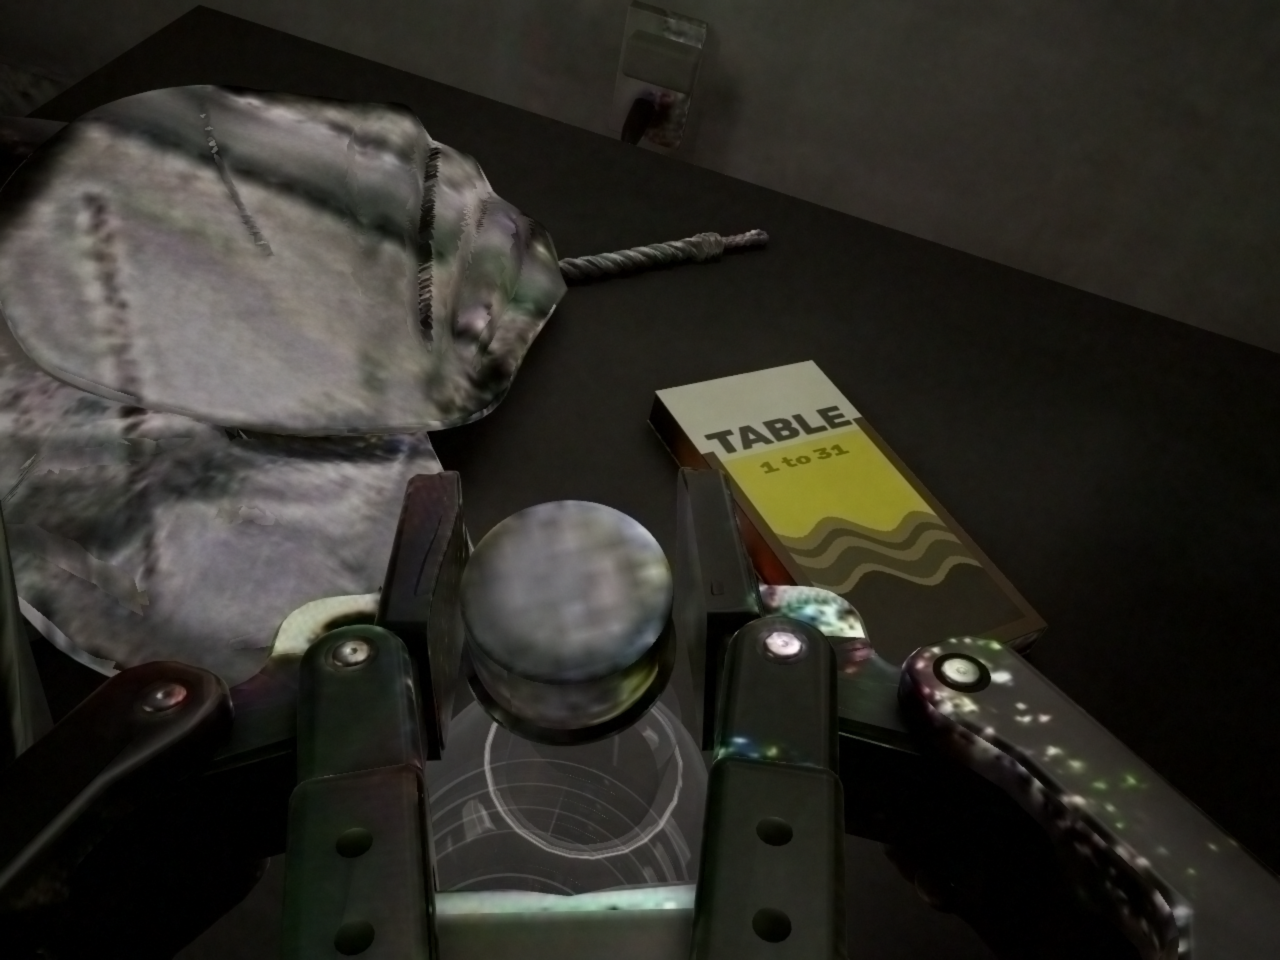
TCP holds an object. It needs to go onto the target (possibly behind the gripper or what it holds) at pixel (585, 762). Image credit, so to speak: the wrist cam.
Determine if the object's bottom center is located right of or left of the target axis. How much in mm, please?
7.2 mm left

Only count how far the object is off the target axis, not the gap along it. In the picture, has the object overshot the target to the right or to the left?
It has overshot to the left.

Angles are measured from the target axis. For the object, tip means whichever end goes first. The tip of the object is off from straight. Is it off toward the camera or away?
away

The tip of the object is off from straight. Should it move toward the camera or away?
toward

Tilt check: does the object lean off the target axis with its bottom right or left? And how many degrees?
8° right

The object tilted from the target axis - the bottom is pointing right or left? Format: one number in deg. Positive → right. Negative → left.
8

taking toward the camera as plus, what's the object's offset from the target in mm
-3.4 mm

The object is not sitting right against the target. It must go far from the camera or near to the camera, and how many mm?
Near to the camera, by 3.4 mm.
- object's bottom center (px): [569, 646]
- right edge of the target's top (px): [694, 792]
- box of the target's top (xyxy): [473, 669, 694, 870]
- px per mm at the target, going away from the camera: 5.4
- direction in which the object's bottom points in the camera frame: [-0.02, 0.59, 0.80]
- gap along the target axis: 24.4 mm
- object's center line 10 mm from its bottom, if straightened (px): [579, 605]
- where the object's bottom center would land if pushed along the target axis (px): [548, 733]
